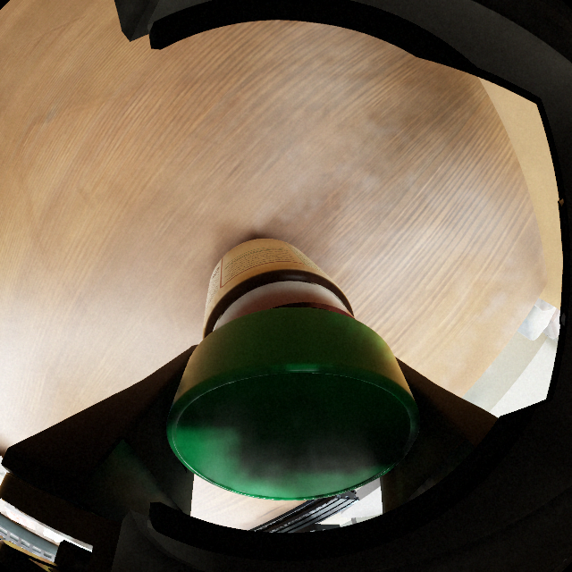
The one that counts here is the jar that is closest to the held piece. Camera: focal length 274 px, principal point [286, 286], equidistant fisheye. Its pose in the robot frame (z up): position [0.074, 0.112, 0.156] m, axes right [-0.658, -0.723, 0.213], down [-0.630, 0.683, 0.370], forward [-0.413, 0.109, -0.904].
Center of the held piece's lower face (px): [292, 401]
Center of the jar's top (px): [294, 376]
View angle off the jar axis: 43°
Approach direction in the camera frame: [-0.21, -0.37, 0.90]
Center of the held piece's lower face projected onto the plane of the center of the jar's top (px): [282, 373]
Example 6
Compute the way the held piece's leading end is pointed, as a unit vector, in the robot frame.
[-0.11, -0.17, -0.98]
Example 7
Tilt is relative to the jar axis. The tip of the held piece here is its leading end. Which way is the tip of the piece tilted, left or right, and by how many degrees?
Right, 12 degrees
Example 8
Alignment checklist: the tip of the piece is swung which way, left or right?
right
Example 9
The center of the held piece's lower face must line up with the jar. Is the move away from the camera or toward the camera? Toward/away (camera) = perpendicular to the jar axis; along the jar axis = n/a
Away
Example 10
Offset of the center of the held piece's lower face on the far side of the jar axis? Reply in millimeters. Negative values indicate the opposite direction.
-3.5
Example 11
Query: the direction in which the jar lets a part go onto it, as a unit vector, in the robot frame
[0.00, 0.00, -1.00]
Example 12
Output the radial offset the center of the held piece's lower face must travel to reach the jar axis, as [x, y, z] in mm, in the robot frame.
[-4.8, -1.6, 0.0]
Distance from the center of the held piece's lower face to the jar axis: 5.0 mm
